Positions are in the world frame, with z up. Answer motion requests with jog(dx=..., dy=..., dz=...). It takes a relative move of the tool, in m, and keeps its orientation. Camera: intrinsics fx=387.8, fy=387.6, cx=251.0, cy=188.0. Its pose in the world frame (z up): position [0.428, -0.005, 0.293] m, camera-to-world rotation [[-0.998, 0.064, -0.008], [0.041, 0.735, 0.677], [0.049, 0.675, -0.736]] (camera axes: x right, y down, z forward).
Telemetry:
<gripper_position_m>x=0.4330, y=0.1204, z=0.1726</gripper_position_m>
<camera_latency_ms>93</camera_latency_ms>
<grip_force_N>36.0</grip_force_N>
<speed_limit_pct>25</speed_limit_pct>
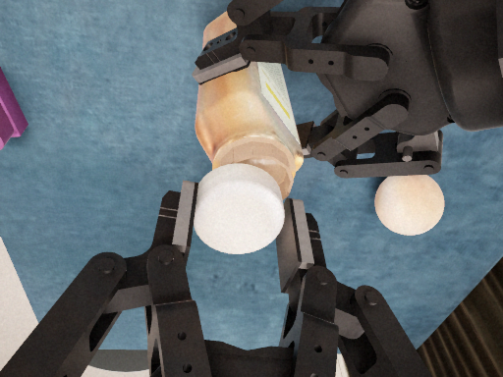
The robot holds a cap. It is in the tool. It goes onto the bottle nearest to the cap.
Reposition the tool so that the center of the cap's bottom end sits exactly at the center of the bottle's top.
jog(dx=-0.0087, dy=-0.0044, dz=-0.0049)
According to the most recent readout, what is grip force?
36.0 N
